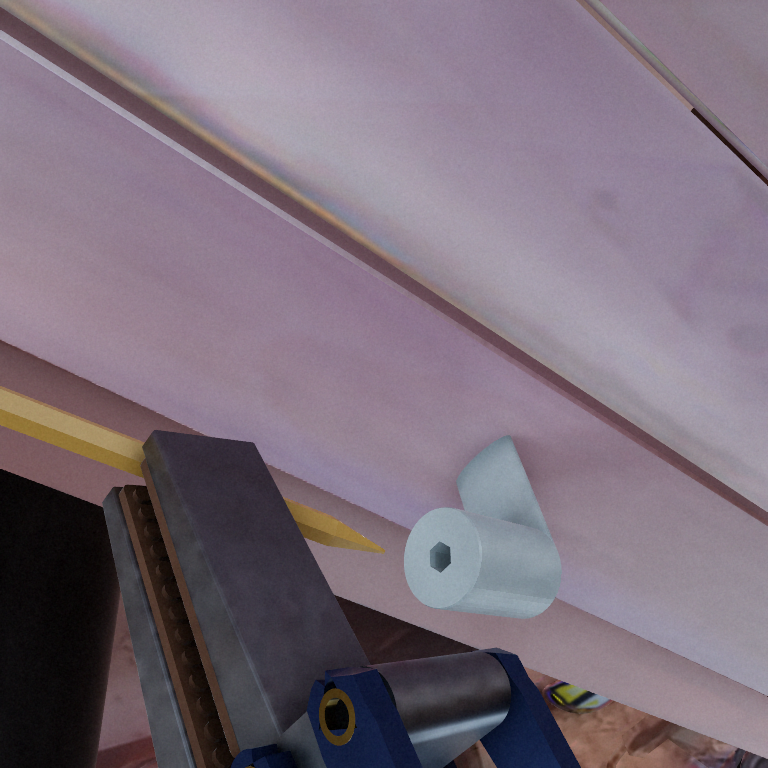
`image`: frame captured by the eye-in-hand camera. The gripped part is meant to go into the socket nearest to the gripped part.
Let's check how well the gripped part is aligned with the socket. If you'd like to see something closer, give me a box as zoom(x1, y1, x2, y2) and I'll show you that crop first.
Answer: zoom(250, 420, 540, 710)
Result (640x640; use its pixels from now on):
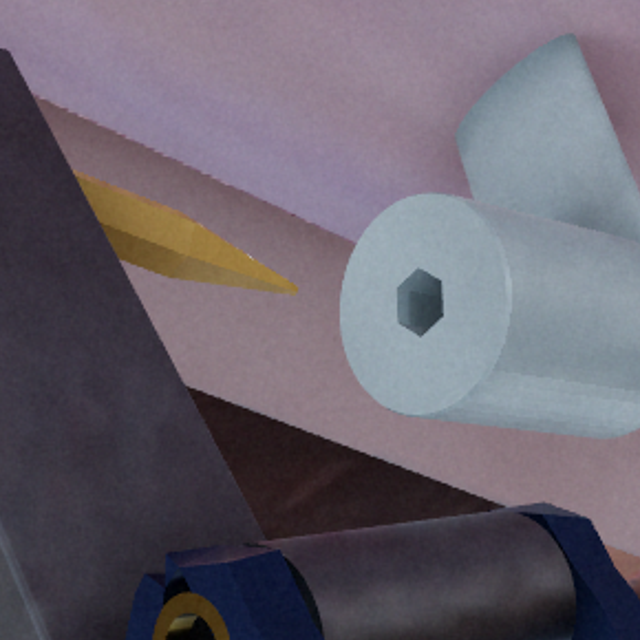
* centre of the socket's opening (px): (419,302)
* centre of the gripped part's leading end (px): (295,290)
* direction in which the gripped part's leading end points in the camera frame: [0.79, 0.40, 0.46]
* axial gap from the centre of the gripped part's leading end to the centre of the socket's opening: 22.7 mm
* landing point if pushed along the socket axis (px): (446,316)
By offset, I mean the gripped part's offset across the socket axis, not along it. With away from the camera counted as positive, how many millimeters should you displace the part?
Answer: 3.9 mm
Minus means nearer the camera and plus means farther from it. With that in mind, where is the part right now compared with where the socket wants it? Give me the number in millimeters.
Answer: -3.9 mm
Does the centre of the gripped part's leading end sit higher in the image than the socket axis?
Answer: no
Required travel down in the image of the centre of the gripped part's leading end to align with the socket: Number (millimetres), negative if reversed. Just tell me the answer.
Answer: -1.0
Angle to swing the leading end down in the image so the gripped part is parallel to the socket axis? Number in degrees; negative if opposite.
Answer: -9
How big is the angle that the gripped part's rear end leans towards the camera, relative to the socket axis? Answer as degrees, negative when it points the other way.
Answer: -13
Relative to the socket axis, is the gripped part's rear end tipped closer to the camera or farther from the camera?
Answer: farther
